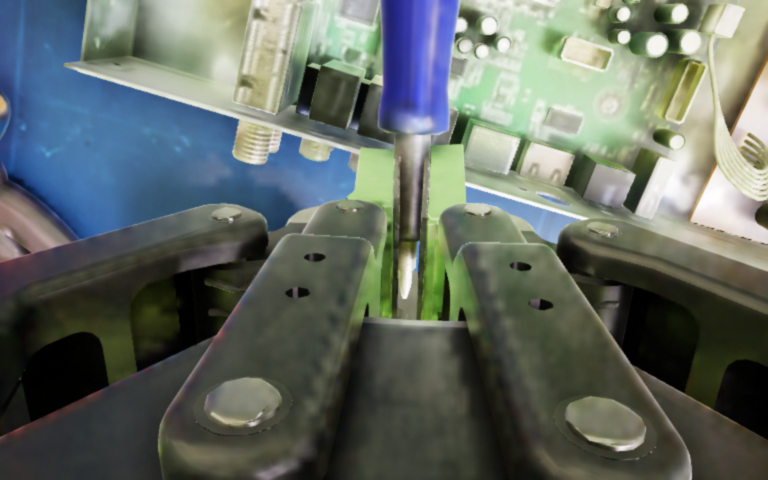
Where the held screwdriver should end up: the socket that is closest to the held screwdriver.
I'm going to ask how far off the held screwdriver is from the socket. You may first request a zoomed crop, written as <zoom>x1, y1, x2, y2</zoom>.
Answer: <zoom>320, 160, 530, 370</zoom>
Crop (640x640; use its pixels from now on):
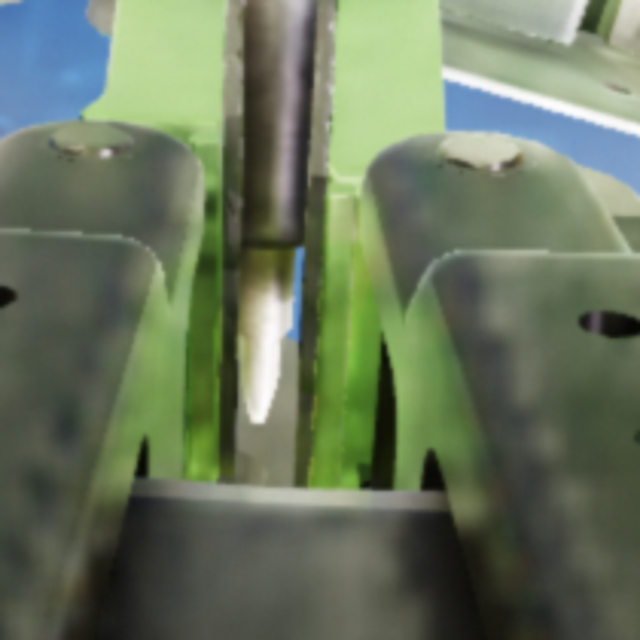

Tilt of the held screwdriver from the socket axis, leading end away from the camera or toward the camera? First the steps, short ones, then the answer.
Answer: If it were straight, the held screwdriver would be seen about 65° from end-on
It's seen about 72° from end-on
Its rear end leans 72 - 65 = 7° away from the camera, so its leading end points toward the camera
So: Toward

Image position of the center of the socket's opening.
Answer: (205, 472)

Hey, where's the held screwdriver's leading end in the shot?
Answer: (257, 420)

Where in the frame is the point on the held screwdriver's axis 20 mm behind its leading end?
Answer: (270, 160)

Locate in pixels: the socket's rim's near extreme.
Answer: (203, 501)

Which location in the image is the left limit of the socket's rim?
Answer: (144, 469)

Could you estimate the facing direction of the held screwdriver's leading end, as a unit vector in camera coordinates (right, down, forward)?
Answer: [-0.04, 0.97, 0.22]

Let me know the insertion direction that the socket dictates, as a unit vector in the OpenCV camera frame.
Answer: [-0.04, 0.94, 0.34]

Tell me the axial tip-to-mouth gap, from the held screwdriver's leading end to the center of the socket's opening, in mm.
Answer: 5.0

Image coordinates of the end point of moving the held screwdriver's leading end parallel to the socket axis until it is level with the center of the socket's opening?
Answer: (254, 479)
